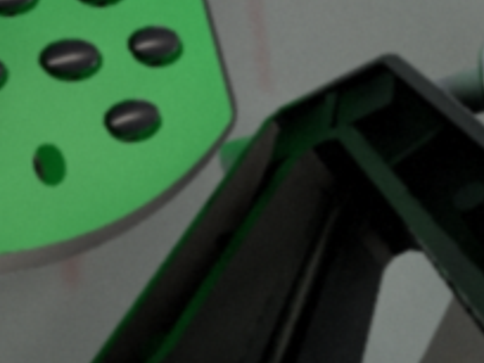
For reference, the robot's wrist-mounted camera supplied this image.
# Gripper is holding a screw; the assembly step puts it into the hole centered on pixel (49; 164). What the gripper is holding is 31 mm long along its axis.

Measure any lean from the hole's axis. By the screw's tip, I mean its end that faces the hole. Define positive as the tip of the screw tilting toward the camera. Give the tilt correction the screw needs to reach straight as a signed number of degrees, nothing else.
-2
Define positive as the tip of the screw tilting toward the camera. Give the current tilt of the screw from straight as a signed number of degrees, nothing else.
2
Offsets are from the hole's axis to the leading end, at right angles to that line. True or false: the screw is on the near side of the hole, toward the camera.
False
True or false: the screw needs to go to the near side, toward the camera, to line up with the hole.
True
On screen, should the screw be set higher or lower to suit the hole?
higher
